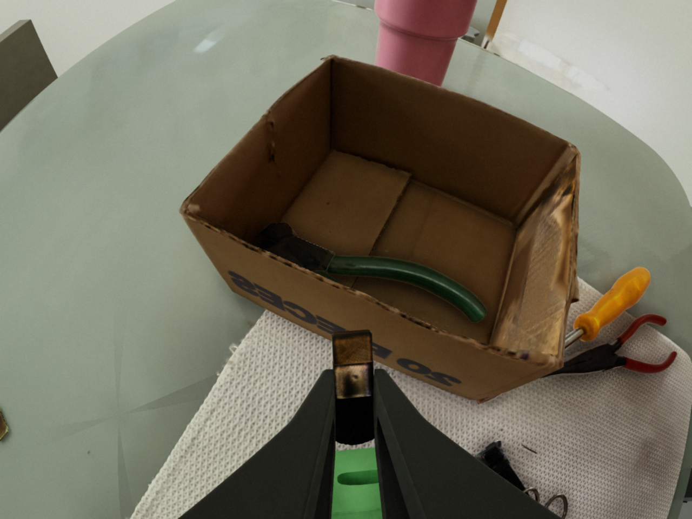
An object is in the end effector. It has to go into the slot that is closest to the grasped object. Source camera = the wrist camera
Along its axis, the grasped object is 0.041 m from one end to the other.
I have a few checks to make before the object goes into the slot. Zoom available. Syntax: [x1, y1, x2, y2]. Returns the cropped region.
[210, 219, 510, 519]
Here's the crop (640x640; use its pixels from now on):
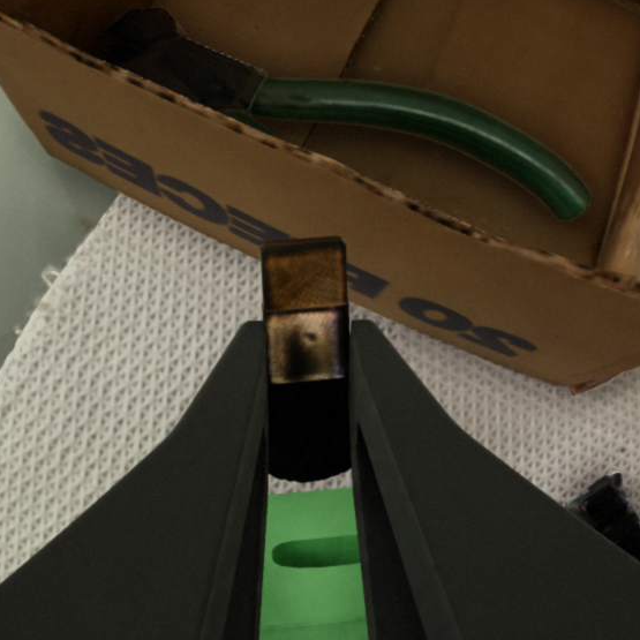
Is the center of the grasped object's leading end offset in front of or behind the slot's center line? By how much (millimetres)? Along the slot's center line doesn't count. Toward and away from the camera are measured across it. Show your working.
Leading end at [312, 475], slot at [333, 551]
Gap along the axis ≈ 25.8 mm
Pushed straight in, it lands at [313, 583]
Its miss has a component of 32.2 px toward the viewer
Scale that way ≈ 3.63 px/mm
Offset = 32.2 / 3.63 = 8.9 mm
Answer: in front, 8.9 mm
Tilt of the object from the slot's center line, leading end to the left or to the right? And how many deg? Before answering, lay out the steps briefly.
Leading end at [312, 475]
30 mm back along its center line: [306, 311]
If it were straight, that would be at [311, 310]
The difference has a component of 5.3 px to the left
At about 7.0 px/mm, that's 5.3 / 7.0 = 0.8 mm
Its tail end leans asin(0.8 / 30) = 2° that way, so its leading end points to the right
Answer: right, 2°
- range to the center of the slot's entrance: 14.6 cm
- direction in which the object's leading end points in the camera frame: [0.04, 0.99, 0.14]
